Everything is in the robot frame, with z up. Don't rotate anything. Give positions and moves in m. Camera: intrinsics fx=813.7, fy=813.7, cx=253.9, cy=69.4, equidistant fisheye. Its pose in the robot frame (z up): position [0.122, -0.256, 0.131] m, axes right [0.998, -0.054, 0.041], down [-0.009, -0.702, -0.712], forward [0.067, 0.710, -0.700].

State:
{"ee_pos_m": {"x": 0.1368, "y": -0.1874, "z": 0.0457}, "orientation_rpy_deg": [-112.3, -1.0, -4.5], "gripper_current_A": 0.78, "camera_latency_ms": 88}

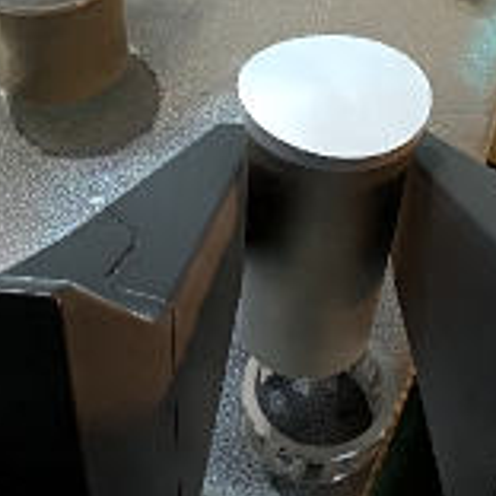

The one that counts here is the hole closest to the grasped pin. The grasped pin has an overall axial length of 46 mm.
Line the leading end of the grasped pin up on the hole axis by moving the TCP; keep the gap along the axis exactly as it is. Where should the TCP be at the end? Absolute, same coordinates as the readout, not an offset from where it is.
{"x": 0.1395, "y": -0.1939, "z": 0.0457}
